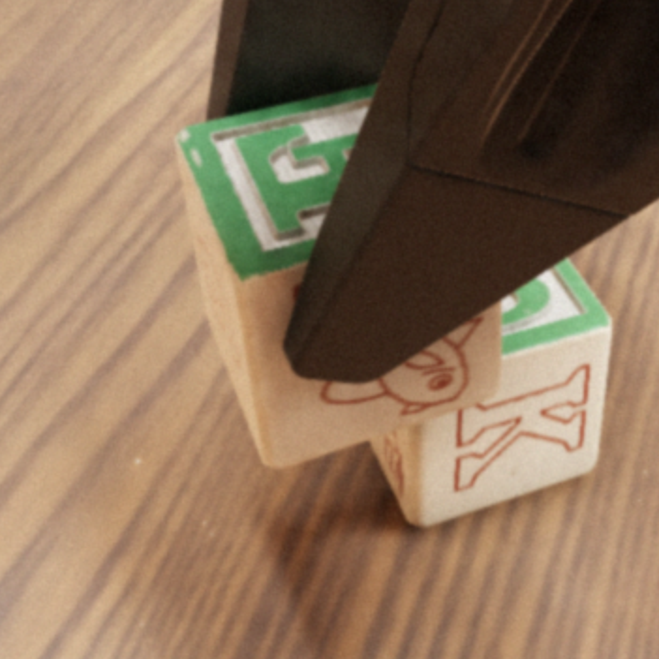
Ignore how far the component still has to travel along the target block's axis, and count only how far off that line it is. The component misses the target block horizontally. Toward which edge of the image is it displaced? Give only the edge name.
left
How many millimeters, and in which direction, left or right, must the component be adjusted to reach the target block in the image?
16.4 mm, right
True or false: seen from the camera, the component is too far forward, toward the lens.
True
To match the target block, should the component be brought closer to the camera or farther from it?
Farther
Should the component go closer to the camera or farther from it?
Farther
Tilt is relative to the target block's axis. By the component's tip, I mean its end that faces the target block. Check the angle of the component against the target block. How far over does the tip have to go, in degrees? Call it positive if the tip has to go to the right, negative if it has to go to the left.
-2°
